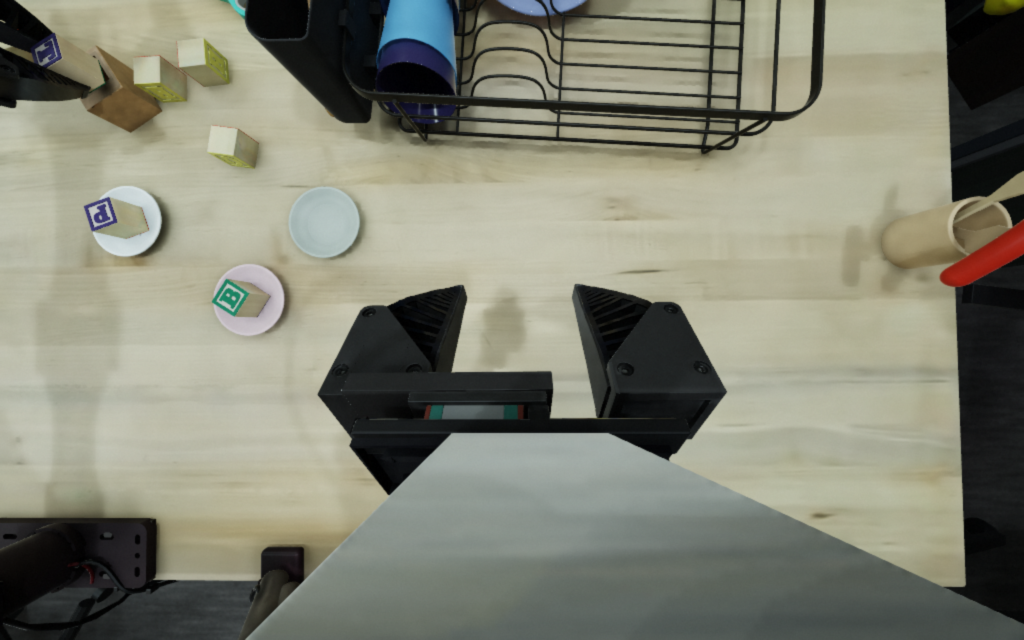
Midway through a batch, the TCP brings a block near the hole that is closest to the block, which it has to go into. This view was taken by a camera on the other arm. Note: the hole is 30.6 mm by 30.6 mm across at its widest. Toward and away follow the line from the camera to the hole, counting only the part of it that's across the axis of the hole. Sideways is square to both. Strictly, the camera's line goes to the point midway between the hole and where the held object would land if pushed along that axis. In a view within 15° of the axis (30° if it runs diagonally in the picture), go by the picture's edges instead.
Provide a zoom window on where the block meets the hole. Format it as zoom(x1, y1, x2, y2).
zoom(0, 20, 150, 170)
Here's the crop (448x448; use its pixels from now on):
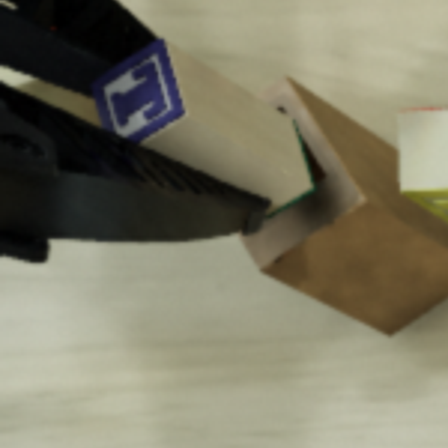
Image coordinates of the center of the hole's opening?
[268, 164]
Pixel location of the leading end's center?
[272, 175]
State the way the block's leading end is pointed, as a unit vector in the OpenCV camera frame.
[0.13, 0.08, 0.99]
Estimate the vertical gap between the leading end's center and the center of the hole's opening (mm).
9 mm
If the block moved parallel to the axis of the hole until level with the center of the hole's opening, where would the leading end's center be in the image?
[307, 195]
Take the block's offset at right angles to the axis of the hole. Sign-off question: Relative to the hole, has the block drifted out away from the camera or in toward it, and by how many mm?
In toward the camera, 18 mm
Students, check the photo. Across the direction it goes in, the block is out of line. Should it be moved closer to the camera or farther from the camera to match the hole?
Farther
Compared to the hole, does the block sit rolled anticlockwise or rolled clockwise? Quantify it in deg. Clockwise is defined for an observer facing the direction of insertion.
clockwise, 10 deg
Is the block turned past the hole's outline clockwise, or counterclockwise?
clockwise
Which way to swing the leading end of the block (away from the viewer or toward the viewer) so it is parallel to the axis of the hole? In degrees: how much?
away, 7 deg
